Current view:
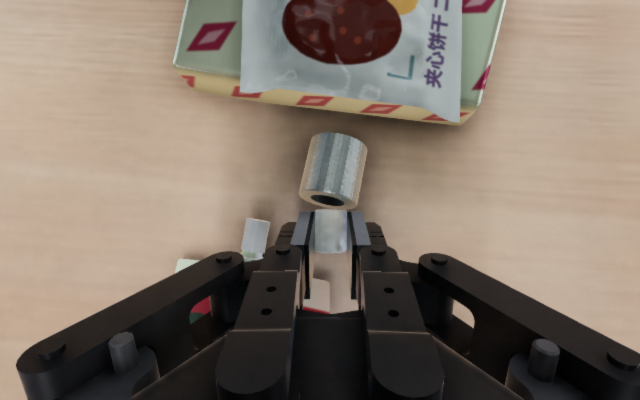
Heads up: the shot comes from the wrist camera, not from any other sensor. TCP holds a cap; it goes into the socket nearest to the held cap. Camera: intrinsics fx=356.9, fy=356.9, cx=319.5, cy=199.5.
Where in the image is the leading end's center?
[330, 209]
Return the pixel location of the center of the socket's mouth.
[327, 200]
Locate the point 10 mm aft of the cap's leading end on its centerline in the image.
[330, 231]
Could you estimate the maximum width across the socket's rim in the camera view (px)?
35
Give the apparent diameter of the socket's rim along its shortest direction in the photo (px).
9
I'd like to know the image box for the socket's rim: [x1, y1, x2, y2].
[310, 194, 344, 206]
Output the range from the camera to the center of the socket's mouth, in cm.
16.0 cm
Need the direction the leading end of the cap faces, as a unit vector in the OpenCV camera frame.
[0.01, -1.00, 0.00]
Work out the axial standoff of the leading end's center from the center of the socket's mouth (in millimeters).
3
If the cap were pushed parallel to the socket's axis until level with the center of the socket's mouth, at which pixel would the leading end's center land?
[332, 202]
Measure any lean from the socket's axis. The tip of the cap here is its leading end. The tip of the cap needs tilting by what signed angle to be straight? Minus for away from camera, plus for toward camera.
-15°
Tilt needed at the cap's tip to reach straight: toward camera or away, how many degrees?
Away, 15°
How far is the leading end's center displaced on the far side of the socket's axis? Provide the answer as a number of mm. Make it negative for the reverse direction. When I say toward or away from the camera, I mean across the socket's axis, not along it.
2
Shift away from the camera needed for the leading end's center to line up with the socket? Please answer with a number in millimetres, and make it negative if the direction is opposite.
-2
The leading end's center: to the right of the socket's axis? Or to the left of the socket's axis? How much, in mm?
2 mm right
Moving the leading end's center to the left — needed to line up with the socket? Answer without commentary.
yes
